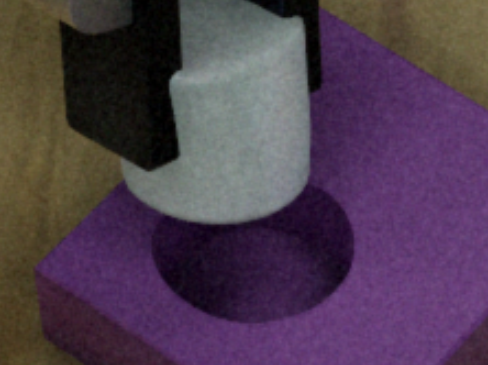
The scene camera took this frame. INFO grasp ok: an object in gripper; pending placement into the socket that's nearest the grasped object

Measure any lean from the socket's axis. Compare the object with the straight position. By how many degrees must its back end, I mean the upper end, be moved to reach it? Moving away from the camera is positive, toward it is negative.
-22.4°

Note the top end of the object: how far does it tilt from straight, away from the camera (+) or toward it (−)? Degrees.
22.4°

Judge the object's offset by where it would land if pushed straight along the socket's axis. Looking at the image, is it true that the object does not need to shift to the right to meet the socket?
No

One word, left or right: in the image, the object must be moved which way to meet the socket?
right

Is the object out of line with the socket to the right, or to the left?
left

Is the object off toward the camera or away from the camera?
away from the camera

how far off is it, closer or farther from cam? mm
farther, 7.6 mm
